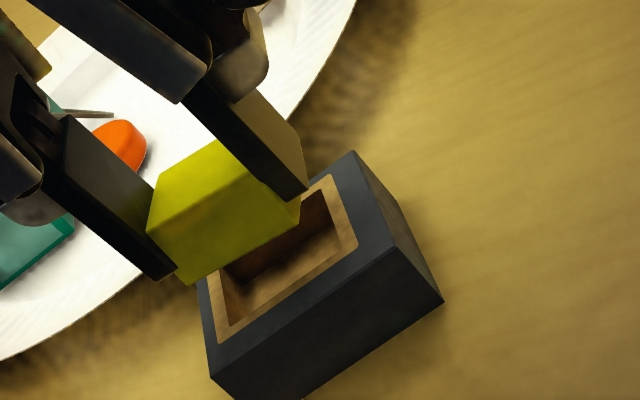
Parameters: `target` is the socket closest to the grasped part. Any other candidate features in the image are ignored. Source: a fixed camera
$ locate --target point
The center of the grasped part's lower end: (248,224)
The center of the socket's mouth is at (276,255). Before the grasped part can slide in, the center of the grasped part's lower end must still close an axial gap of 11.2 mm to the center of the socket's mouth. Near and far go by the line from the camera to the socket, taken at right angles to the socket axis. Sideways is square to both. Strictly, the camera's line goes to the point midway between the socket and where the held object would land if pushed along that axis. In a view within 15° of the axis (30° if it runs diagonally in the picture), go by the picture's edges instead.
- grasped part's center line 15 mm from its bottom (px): (207,178)
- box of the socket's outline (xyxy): [217, 187, 342, 327]
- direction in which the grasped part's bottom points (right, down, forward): [0.58, 0.70, 0.43]
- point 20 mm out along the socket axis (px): (224,201)
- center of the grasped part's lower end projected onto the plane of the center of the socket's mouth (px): (276,253)

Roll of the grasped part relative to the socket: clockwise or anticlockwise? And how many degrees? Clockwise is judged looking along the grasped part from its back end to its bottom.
clockwise, 12°

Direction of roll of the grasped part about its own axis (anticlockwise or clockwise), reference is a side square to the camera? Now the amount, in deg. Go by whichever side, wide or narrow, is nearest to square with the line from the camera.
clockwise, 26°

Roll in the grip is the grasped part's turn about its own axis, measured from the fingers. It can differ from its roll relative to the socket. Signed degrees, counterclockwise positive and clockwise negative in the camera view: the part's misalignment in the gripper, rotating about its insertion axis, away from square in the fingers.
-5°

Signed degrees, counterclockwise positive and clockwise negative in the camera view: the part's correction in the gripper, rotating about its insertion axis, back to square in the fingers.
5°

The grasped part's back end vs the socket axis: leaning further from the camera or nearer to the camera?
further

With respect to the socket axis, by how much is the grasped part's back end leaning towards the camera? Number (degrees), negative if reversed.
-5

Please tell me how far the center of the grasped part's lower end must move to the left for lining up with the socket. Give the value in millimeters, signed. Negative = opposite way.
0.3

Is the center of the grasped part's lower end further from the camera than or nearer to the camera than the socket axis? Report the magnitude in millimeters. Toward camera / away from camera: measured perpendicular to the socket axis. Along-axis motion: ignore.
further, 0.4 mm
